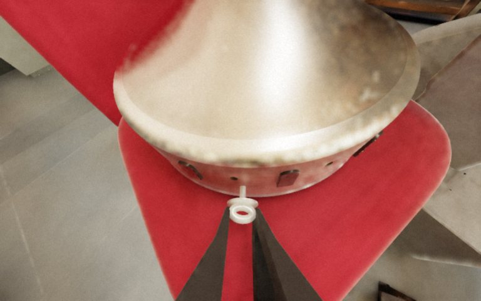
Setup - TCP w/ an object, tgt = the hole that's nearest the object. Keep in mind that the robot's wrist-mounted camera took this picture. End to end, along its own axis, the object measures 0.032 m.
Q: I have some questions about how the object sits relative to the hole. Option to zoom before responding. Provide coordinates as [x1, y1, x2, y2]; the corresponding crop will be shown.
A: [200, 140, 300, 240]
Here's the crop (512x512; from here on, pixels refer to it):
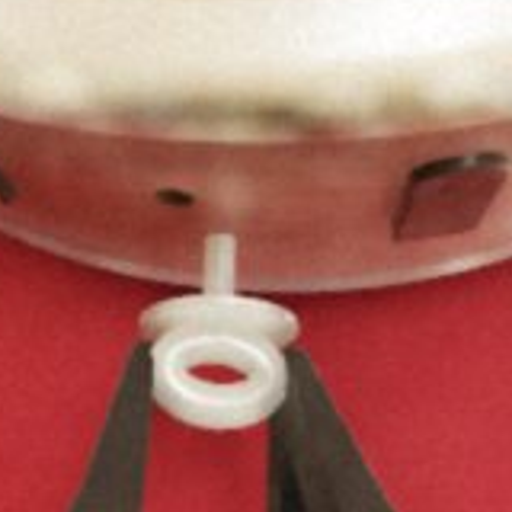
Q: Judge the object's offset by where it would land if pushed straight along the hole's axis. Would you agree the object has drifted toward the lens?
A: No
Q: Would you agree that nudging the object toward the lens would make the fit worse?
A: No
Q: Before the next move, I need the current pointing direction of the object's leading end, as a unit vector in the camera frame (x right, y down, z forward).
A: [0.03, -0.79, 0.61]
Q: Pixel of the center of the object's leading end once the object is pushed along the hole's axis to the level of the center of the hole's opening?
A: (222,220)
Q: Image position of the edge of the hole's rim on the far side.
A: (174,204)
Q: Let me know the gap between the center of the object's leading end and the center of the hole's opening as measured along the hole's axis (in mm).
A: 3.5 mm
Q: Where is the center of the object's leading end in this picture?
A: (219,239)
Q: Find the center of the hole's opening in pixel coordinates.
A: (175,198)
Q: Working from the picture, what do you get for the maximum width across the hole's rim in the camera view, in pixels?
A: 36 px
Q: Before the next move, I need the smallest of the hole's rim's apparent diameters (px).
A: 11 px
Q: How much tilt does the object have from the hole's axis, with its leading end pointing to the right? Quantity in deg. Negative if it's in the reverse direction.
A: -5
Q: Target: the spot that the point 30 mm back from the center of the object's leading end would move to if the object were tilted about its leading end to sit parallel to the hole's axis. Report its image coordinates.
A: (197,419)
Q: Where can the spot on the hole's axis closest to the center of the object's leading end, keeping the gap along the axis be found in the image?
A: (171,218)
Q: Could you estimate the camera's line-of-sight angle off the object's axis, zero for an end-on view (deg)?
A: 66°
